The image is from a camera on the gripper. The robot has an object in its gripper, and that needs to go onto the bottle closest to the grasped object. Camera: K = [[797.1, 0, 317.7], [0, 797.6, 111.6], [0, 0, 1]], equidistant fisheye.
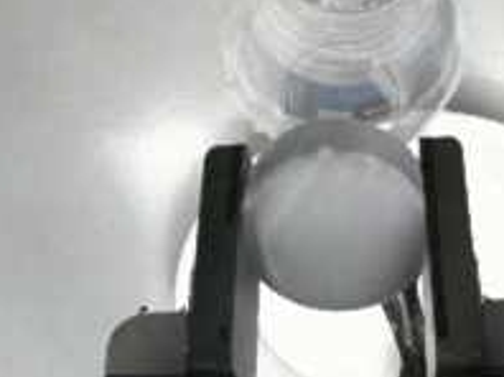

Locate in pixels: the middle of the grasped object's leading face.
(337, 197)

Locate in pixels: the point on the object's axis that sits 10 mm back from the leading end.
(335, 231)

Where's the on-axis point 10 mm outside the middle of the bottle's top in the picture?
(339, 146)

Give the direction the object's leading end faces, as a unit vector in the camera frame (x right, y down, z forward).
[0.05, -0.42, 0.91]

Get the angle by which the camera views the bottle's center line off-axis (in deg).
25

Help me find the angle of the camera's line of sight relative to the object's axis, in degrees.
31

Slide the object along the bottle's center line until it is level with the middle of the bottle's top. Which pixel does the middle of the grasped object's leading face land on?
(340, 130)

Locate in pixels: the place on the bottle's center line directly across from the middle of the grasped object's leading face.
(338, 189)

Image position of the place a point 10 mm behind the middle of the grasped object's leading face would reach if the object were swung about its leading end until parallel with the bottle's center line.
(336, 230)

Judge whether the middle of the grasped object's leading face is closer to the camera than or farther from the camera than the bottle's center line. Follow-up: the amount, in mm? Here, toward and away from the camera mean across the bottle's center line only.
2 mm farther

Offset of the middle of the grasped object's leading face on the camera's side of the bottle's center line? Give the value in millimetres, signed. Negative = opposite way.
-2
